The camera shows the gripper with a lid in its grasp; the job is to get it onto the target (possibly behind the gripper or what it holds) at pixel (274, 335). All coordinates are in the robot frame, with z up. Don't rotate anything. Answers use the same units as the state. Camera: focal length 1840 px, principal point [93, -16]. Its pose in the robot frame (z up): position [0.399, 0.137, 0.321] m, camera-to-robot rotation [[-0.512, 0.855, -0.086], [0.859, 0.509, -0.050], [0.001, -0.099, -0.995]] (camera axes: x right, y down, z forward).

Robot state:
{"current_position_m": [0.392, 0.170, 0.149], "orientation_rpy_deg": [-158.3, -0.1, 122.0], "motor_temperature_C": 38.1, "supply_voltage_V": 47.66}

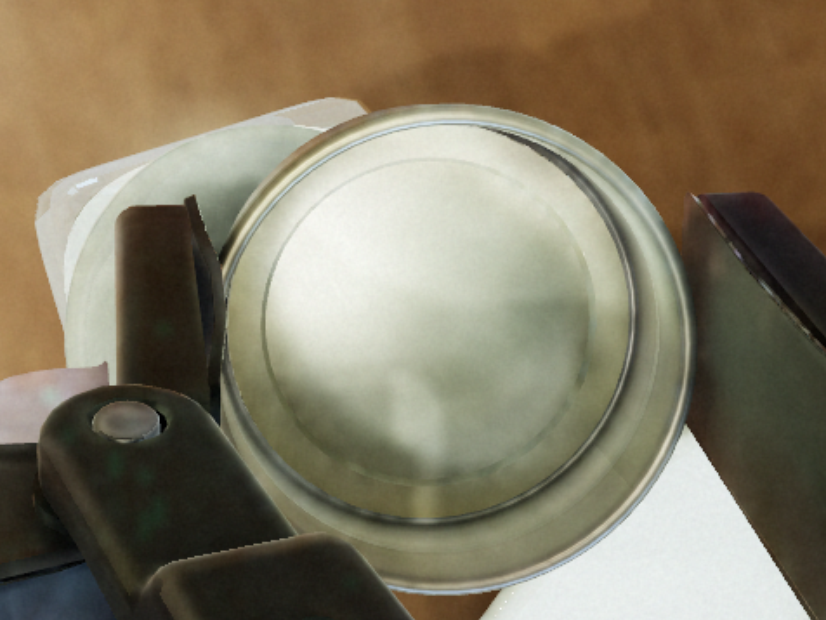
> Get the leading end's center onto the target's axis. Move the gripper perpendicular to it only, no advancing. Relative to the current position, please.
[0.009, -0.011, 0.000]

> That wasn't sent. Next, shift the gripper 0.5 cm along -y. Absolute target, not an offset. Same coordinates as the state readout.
[0.392, 0.165, 0.149]

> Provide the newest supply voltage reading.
47.66 V
